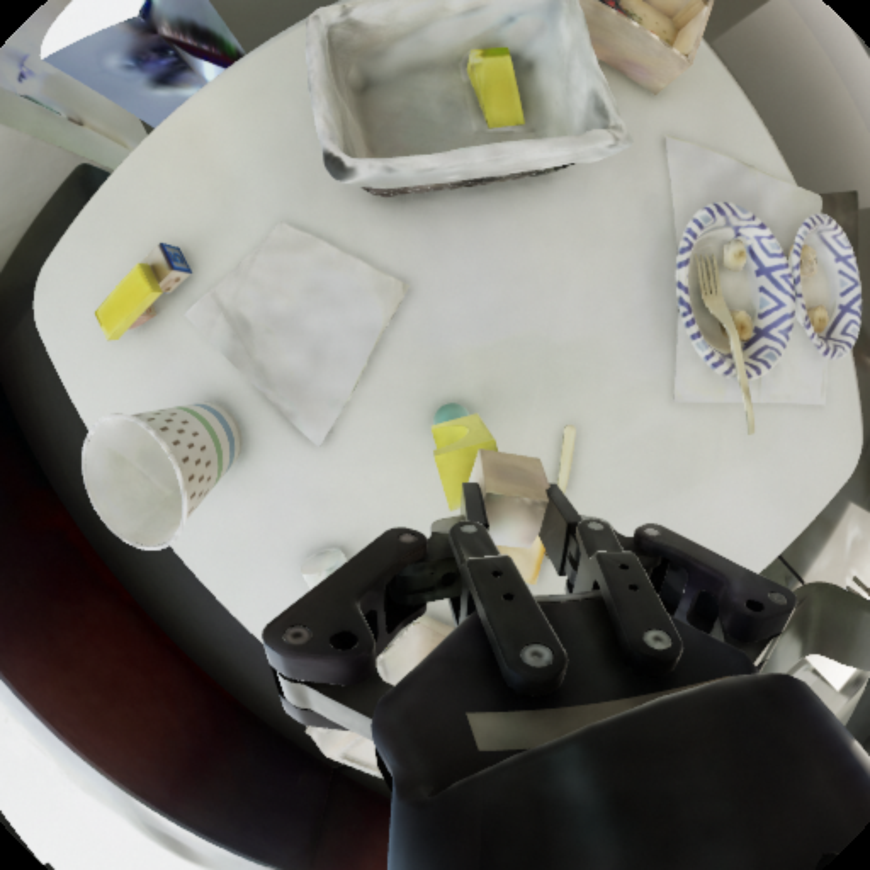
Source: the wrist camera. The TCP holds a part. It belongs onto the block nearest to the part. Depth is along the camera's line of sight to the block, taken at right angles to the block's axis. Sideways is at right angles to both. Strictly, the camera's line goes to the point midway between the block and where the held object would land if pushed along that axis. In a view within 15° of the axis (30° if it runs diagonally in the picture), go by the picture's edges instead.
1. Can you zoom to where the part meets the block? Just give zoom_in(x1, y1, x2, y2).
zoom_in(350, 390, 590, 630)
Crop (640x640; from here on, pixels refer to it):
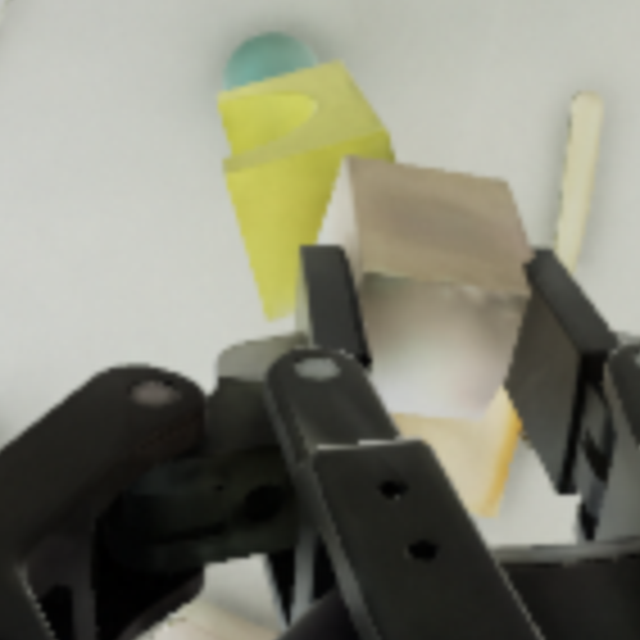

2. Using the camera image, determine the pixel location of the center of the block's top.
(326, 229)

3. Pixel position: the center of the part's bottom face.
(403, 232)

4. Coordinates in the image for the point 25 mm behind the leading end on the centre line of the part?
(425, 337)

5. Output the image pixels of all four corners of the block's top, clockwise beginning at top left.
(222, 174), (388, 128), (424, 280), (266, 324)

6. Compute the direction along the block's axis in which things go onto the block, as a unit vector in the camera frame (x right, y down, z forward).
[-0.03, -0.25, 0.97]

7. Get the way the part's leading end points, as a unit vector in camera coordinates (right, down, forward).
[-0.01, -0.55, 0.83]

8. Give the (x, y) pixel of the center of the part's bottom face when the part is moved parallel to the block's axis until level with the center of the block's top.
(394, 216)

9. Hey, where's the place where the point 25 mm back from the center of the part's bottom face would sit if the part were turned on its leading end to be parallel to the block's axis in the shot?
(434, 292)

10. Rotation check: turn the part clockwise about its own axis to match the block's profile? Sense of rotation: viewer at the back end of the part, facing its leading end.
No

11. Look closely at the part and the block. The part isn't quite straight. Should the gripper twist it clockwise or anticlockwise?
anticlockwise

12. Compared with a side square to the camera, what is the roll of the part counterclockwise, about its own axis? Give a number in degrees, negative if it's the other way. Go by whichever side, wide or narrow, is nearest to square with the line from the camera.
-26

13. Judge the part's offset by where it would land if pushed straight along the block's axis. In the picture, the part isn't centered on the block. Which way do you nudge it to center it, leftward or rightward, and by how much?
Leftward, 11.9 mm

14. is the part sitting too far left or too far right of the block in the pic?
too far right

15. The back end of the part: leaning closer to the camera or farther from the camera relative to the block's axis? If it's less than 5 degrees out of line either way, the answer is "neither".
Farther

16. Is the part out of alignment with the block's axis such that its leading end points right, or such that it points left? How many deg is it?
Right, 9 degrees

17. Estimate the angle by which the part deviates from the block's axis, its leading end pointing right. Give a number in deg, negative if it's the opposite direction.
9

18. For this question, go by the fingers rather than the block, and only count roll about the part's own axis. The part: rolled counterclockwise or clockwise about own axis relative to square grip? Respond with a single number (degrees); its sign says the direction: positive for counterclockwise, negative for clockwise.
-10
